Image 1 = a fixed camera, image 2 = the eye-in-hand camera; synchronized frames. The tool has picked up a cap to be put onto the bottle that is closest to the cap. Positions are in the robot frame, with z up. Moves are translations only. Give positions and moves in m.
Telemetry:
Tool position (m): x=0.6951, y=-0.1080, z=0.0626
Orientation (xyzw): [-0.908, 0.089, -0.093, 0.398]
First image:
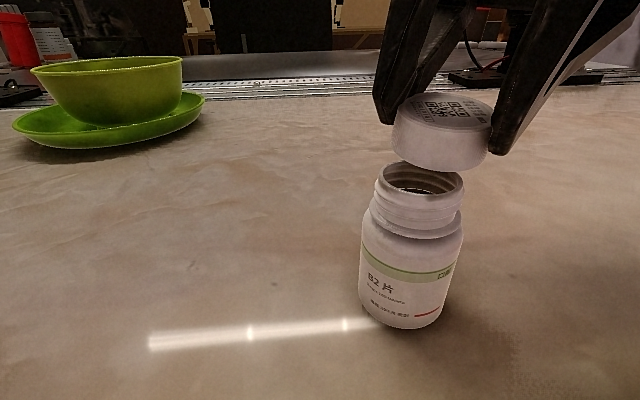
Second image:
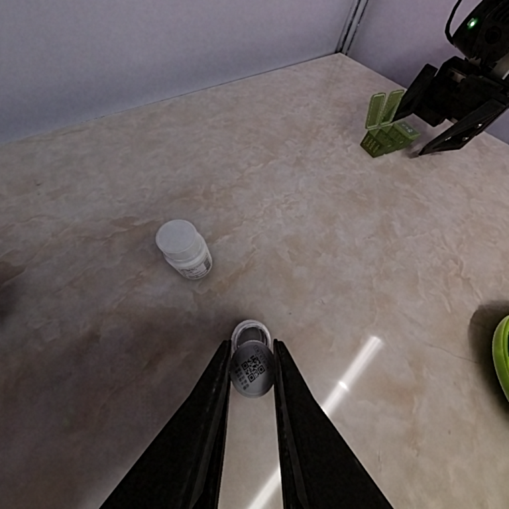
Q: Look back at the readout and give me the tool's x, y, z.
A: x=0.6951, y=-0.1080, z=0.0626
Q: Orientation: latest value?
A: [-0.908, 0.089, -0.093, 0.398]
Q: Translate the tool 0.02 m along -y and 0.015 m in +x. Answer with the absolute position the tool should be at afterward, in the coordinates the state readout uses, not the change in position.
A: x=0.7101, y=-0.1280, z=0.0626
